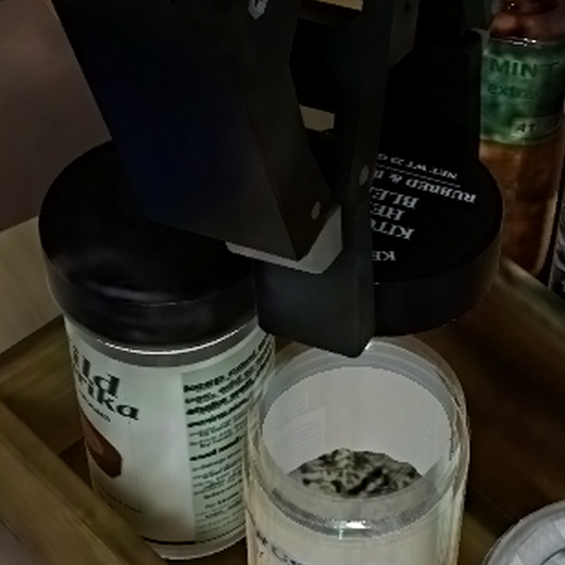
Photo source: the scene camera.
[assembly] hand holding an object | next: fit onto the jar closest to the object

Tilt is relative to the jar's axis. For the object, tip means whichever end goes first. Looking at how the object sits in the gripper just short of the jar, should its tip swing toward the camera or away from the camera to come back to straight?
Its tip should swing 7° away from the camera.

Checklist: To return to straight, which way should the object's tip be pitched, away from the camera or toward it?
The tip should be pitched 7° away from the camera.

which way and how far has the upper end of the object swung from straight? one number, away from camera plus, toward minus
+7°

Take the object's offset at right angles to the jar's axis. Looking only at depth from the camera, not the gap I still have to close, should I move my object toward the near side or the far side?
Toward the near side.

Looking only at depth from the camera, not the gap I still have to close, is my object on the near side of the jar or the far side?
It's on the far side.

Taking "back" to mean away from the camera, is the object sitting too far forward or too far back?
too far back

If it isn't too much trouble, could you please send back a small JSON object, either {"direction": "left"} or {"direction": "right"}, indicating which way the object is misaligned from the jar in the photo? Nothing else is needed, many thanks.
{"direction": "right"}

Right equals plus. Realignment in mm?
-3 mm

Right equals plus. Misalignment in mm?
3 mm
